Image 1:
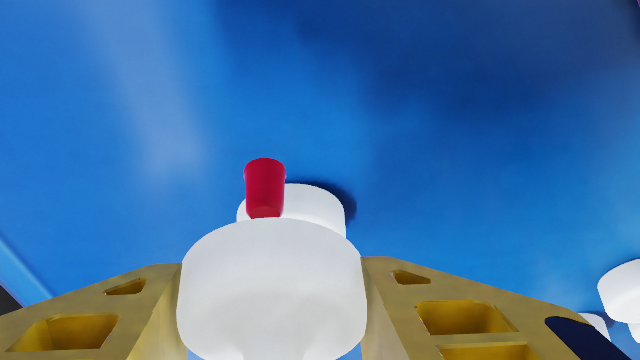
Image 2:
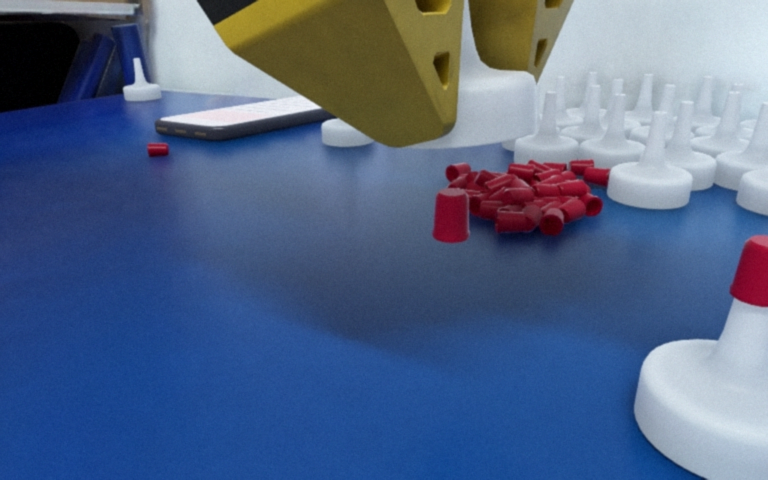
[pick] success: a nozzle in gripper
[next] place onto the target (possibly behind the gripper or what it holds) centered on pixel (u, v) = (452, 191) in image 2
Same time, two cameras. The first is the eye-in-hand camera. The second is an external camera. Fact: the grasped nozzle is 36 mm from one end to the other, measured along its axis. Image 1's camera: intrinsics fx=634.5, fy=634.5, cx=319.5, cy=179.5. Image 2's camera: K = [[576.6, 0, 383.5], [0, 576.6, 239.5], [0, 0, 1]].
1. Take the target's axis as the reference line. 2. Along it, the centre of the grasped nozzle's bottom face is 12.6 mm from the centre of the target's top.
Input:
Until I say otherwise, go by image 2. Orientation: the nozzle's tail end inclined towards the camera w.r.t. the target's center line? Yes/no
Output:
No
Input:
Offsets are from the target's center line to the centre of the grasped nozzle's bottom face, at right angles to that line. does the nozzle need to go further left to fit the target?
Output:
yes
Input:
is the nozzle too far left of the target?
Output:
no
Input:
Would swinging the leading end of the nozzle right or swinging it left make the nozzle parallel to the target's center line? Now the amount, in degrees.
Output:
Left, 5°
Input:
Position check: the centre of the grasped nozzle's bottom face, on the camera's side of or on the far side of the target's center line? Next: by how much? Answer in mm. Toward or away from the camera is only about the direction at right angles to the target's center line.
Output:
Far side, 1 mm
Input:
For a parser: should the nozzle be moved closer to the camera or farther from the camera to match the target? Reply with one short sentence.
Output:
It should be moved closer to the camera.
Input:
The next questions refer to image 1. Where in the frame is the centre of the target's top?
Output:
(264, 215)
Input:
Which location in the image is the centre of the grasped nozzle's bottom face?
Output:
(273, 275)
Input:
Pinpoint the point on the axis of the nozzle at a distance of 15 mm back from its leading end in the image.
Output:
(273, 352)
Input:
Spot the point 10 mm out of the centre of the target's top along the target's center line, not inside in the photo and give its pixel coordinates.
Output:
(264, 261)
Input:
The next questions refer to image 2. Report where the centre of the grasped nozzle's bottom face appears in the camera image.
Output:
(459, 134)
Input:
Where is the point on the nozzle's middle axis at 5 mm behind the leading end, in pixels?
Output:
(457, 110)
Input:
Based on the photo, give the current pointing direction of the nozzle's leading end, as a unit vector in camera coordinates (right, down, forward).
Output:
[0.10, 0.94, 0.32]
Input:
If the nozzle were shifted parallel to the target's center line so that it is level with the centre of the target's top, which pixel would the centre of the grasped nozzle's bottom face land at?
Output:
(457, 190)
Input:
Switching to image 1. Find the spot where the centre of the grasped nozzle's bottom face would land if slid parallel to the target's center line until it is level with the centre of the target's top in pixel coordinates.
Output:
(273, 216)
